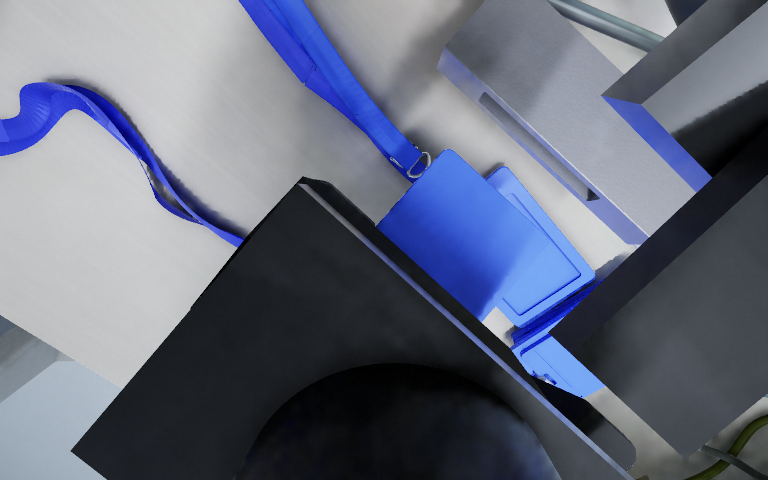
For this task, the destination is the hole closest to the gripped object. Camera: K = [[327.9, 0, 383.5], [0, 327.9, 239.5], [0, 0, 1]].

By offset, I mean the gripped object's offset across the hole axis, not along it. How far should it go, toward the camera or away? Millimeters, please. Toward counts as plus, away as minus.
+1.6 mm
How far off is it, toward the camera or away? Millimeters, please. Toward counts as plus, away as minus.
-1.6 mm
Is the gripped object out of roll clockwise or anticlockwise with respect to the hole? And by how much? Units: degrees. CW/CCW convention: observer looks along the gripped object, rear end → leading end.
Clockwise, 1 deg
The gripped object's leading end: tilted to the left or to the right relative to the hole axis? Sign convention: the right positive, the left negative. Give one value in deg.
0
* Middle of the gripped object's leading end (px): [499, 193]
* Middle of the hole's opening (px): [537, 148]
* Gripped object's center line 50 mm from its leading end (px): [431, 271]
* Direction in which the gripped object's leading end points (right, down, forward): [0.66, -0.75, 0.02]
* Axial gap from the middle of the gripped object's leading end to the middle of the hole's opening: 28.4 mm
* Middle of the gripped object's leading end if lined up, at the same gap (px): [499, 192]
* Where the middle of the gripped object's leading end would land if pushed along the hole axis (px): [537, 150]
